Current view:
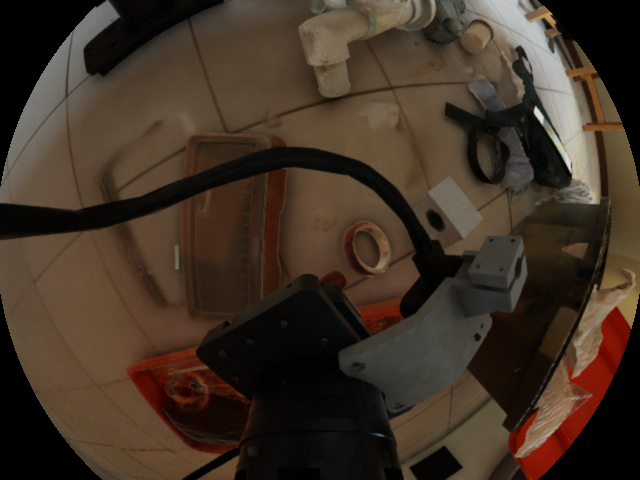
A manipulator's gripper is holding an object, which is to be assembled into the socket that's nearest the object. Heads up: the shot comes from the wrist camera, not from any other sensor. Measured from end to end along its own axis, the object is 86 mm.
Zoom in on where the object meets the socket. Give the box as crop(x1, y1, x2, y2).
crop(280, 140, 450, 310)
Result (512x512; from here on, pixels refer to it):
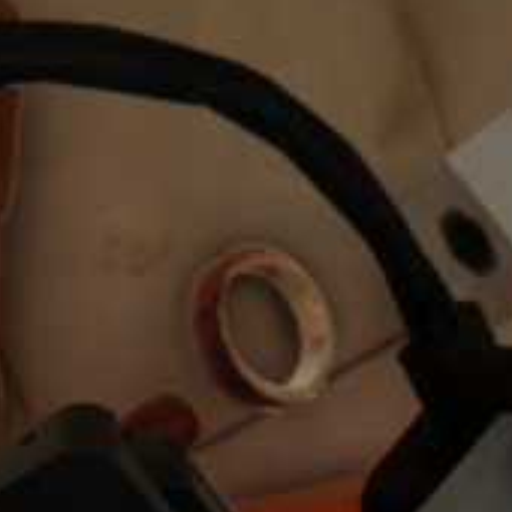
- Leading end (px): (190, 407)
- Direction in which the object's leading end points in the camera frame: [0.78, -0.62, 0.13]
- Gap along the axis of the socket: 100.9 mm
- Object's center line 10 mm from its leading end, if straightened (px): (160, 427)
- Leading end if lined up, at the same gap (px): (210, 437)
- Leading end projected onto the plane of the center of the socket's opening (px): (448, 217)
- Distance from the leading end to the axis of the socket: 9.9 mm
